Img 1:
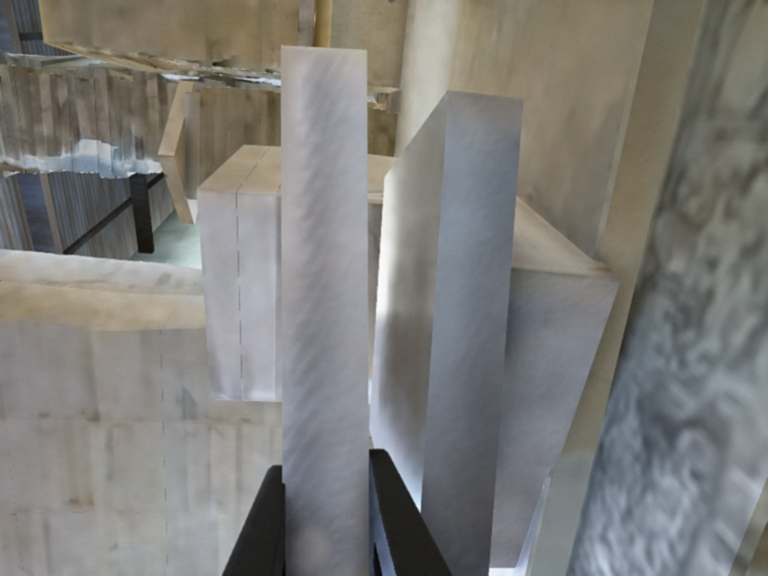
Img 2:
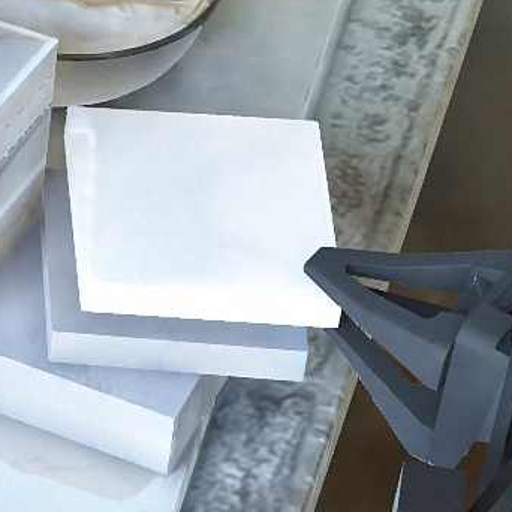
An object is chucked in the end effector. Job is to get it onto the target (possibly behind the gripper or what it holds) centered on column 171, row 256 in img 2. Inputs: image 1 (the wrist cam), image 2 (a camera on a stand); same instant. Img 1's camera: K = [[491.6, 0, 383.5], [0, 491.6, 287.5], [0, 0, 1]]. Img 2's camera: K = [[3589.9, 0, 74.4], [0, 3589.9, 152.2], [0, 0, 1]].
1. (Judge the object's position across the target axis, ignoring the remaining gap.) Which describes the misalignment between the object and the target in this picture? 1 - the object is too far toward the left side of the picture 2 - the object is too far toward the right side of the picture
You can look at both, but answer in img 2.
2
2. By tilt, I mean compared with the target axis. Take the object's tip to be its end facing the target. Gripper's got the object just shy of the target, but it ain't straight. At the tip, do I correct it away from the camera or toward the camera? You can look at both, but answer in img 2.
Toward
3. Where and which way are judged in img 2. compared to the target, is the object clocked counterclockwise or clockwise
counterclockwise
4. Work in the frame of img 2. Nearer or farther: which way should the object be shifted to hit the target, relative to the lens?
Nearer
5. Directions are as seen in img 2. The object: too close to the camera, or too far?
Too far
